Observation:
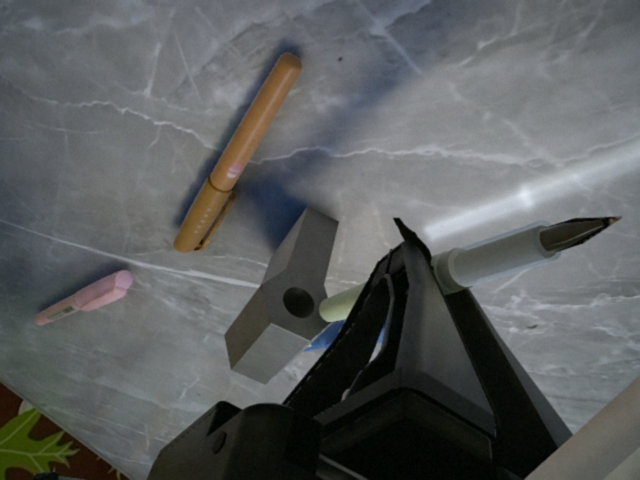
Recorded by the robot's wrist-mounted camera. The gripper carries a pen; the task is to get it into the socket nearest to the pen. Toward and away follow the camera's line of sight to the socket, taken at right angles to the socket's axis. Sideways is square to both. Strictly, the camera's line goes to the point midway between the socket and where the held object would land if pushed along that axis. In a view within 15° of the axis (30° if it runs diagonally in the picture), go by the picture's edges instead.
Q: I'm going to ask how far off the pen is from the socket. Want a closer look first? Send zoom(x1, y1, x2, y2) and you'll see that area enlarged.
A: zoom(230, 250, 370, 390)
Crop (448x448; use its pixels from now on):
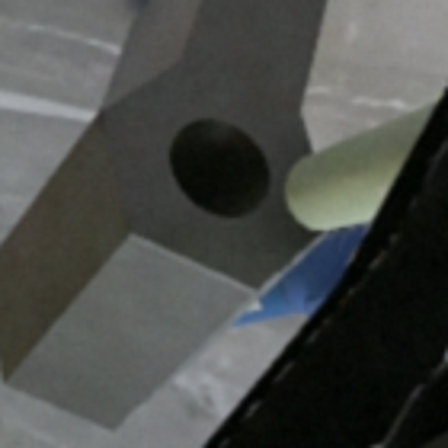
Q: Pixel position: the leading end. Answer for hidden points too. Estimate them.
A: (313, 194)
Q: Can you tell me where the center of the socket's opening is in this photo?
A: (220, 167)
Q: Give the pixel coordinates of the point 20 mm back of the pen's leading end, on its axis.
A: (391, 169)
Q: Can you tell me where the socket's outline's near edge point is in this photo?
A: (189, 199)
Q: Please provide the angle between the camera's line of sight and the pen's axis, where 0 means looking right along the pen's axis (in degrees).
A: 29 deg
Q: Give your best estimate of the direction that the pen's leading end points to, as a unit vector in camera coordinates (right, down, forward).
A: [-0.45, 0.26, 0.85]
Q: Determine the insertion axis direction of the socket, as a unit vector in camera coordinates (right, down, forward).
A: [-0.45, 0.56, 0.70]
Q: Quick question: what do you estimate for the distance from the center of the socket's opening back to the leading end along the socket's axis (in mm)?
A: 5.0 mm
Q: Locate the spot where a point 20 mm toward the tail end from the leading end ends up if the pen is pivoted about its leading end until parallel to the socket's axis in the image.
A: (389, 116)
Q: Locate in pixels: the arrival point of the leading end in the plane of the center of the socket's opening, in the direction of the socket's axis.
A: (295, 212)
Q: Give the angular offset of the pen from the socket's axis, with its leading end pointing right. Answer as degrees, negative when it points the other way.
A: -12
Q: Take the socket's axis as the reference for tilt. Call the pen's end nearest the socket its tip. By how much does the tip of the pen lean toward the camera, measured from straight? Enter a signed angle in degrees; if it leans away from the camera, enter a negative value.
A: -15°
